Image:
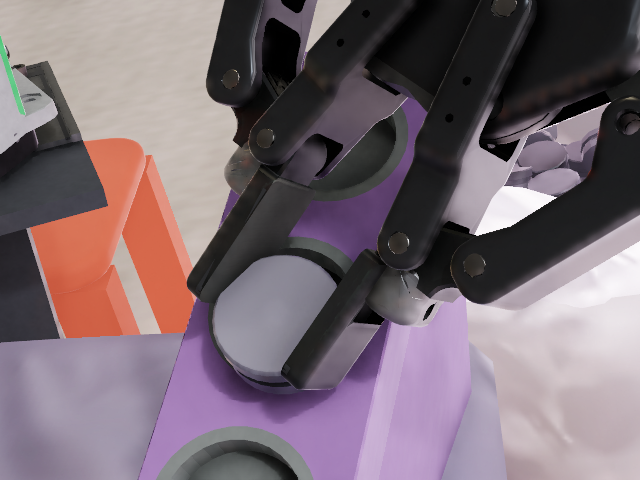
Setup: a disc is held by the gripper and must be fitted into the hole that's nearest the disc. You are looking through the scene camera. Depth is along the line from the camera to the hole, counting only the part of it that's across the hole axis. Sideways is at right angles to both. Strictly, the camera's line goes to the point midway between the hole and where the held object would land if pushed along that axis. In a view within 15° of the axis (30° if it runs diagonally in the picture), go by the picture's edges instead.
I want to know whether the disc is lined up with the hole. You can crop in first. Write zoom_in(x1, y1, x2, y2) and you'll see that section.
zoom_in(160, 110, 530, 480)
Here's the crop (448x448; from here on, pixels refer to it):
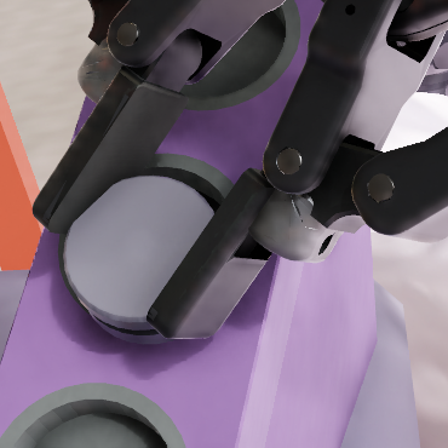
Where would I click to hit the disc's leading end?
[155, 274]
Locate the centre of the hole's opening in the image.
[153, 239]
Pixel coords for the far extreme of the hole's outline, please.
[122, 175]
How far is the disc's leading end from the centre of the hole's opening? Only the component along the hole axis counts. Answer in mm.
2.0 mm
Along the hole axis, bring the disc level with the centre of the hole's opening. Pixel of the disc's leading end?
[156, 277]
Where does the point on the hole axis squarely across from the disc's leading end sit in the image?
[151, 235]
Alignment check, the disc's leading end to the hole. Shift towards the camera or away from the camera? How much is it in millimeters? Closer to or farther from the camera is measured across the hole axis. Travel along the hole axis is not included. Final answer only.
away, 9.1 mm
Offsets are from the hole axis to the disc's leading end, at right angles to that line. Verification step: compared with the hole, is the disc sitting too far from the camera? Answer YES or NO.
NO
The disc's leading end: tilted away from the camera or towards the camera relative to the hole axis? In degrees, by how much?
away, 1°
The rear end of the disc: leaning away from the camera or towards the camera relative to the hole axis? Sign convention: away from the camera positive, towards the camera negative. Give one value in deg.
-1
